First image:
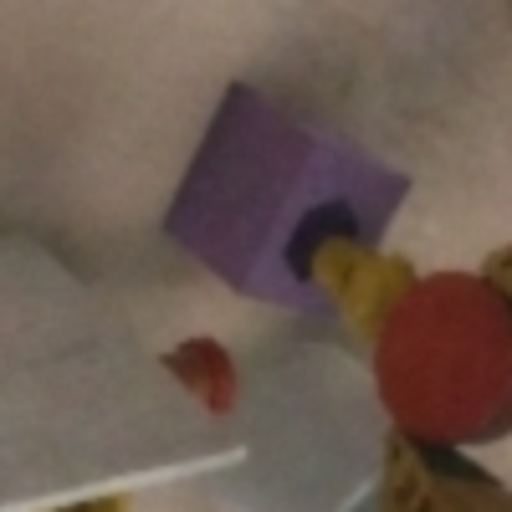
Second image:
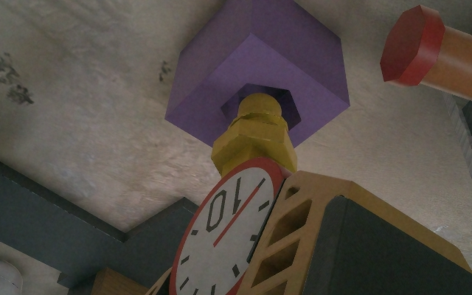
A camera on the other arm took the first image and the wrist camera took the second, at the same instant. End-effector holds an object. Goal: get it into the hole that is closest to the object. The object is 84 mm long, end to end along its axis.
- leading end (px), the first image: (327, 256)
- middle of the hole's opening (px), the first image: (322, 240)
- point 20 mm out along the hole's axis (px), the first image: (362, 273)
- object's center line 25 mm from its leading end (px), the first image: (381, 298)
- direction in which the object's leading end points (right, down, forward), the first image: [-0.64, -0.61, 0.47]
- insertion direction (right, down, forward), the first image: [-0.60, -0.62, 0.50]
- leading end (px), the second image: (260, 107)
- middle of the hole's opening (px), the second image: (261, 114)
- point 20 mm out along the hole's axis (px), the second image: (259, 153)
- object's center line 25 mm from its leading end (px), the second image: (254, 157)
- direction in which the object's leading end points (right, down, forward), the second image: [0.10, -0.69, 0.72]
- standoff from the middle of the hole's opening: 2 mm
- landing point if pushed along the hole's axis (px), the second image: (260, 103)
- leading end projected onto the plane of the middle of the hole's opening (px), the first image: (323, 253)
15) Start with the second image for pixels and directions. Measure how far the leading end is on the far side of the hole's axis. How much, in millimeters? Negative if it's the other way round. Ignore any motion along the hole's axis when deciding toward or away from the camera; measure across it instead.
-5
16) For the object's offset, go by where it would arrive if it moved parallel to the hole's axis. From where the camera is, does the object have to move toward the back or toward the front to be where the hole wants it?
back
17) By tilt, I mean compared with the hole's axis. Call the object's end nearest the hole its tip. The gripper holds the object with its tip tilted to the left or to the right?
The tip is tilted to the right.
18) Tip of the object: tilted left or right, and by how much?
Right by 2°
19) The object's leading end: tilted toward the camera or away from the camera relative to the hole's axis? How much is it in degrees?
1° away
